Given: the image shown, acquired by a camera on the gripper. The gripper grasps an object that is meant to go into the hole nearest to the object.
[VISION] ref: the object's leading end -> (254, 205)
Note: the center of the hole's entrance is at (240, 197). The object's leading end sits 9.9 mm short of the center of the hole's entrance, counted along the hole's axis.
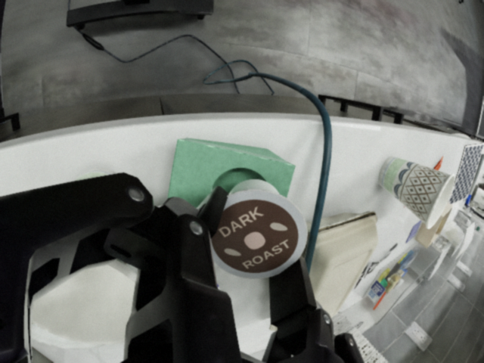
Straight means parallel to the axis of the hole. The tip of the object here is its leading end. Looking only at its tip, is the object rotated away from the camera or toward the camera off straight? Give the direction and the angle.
Toward the camera, 3°

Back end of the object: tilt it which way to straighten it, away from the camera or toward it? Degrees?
Toward the camera, 3°

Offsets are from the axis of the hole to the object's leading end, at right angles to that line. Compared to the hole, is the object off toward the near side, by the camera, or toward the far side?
Toward the far side, 4.5 mm.

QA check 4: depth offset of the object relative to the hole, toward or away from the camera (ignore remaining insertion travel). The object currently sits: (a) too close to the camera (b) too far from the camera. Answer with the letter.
b

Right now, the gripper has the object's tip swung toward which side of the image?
Right

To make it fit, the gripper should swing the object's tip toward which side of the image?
Left
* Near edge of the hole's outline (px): (234, 168)
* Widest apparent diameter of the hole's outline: 60 px
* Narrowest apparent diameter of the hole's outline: 57 px
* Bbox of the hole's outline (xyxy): [210, 167, 270, 225]
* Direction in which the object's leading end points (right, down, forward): [0.05, -0.28, 0.96]
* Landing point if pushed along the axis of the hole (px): (252, 201)
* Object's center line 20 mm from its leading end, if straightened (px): (257, 216)
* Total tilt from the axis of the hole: 7°
